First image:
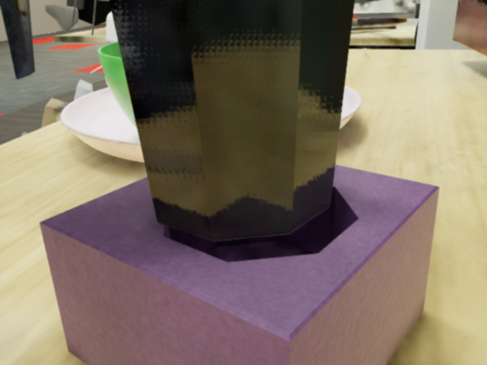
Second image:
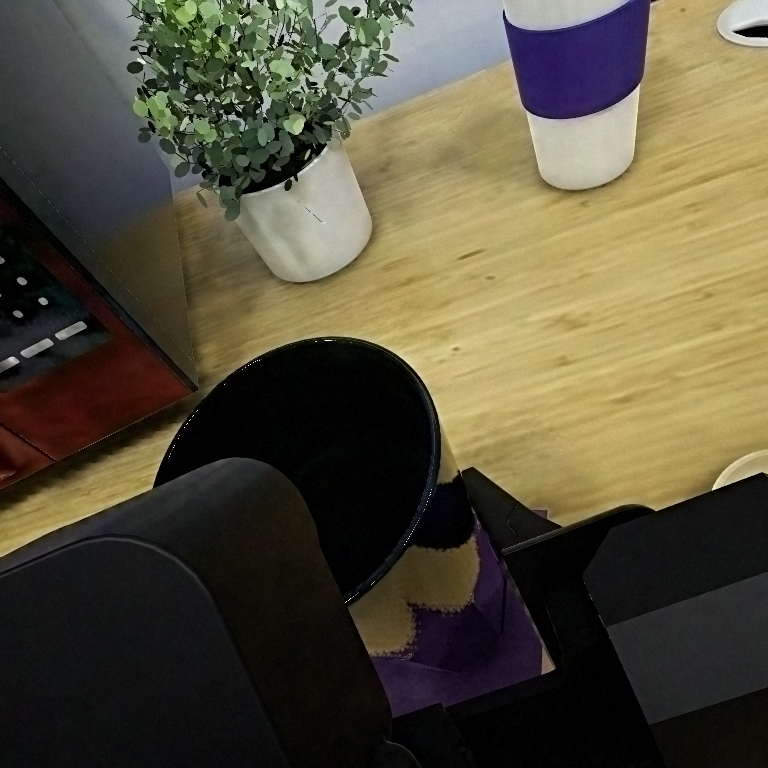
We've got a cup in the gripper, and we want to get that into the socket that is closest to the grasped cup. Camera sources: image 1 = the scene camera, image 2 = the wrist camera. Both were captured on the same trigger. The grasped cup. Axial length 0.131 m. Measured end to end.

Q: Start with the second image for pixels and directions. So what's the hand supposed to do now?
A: Swing the cup's tail end 3° right and 2° toward the top of the picture, pivoting on its bottom. Move the cup 2.4 mm left and 4.1 mm toward the top of the picture. Then guide it straight in.
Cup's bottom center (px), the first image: [241, 204]
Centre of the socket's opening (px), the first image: [257, 209]
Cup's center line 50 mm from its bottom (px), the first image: [232, 33]
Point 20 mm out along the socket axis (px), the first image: [255, 147]
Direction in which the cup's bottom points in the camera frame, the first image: [0.05, 0.94, 0.33]
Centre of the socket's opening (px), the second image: [436, 595]
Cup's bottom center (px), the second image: [441, 603]
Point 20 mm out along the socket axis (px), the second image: [423, 579]
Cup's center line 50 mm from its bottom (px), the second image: [399, 566]
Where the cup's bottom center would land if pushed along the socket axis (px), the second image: [442, 604]
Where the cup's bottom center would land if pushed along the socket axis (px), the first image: [241, 210]

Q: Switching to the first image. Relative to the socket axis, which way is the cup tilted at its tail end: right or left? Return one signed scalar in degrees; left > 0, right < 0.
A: 1
